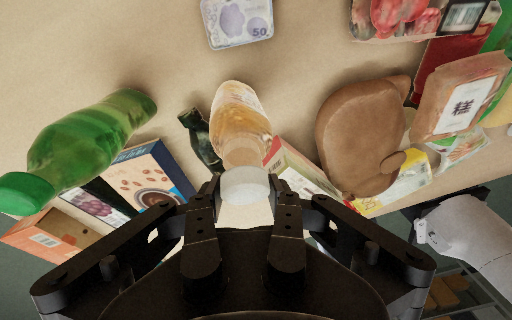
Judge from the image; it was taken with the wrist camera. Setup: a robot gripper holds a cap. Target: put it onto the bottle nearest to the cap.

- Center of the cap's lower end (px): [244, 177]
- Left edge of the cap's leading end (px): [220, 179]
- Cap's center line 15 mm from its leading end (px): [245, 194]
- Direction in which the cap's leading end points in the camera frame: [-0.12, -0.83, 0.55]
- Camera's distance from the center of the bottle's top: 15.6 cm
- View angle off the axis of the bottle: 36°
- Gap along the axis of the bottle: 9 mm
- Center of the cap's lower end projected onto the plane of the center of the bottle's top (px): [243, 170]

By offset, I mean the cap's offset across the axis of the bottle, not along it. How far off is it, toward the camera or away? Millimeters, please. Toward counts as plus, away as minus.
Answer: -8 mm

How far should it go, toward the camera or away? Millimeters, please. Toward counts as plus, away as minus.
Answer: +8 mm

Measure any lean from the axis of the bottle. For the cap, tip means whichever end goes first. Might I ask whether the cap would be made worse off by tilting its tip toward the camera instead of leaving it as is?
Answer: Yes

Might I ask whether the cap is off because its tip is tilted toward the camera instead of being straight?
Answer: Yes

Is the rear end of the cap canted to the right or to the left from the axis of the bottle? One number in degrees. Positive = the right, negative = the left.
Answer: 1

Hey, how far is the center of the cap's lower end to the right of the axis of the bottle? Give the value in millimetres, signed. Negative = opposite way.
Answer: 0
